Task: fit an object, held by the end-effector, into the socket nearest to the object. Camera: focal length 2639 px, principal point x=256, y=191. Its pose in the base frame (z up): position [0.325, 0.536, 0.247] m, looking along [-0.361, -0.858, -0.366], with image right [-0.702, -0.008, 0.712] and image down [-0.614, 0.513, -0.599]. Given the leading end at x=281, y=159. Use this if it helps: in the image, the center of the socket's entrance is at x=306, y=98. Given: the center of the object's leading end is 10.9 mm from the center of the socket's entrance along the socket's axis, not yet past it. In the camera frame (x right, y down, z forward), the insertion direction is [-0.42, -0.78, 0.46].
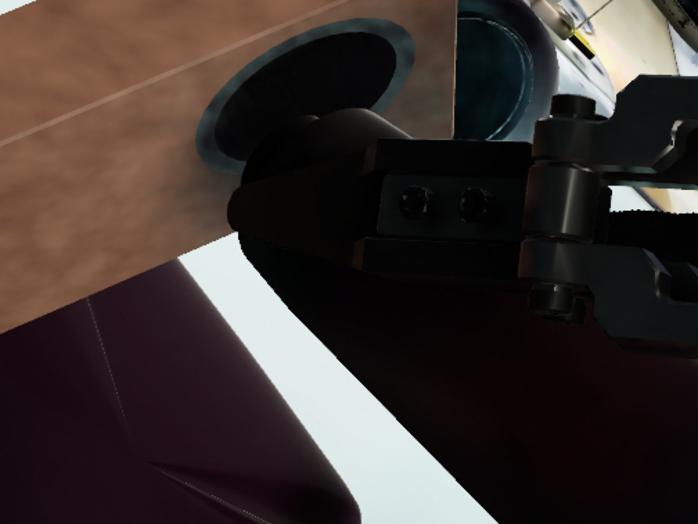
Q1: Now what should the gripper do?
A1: Tilt the object's tail end 16° to the left and 7° further from the camera, pivoting on its leading end. Shift the object 8.6 mm to the right and 5.7 mm further from the camera. Then slide it straight in.

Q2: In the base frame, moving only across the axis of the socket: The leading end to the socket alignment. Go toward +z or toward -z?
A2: +z

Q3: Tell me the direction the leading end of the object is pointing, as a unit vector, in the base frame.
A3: [0.58, -0.76, -0.30]

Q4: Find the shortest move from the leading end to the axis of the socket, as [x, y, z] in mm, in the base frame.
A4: [-6.8, -5.2, 5.7]

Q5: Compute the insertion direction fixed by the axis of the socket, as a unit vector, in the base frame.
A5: [0.61, -0.79, 0.00]
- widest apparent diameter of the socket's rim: 201 px
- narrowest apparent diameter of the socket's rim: 96 px
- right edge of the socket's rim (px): x=394, y=49
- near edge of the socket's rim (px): x=282, y=54
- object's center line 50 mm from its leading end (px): x=480, y=338
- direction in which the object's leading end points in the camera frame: [-0.61, -0.56, 0.55]
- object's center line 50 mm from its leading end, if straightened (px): x=416, y=405
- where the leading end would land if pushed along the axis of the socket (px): x=253, y=108
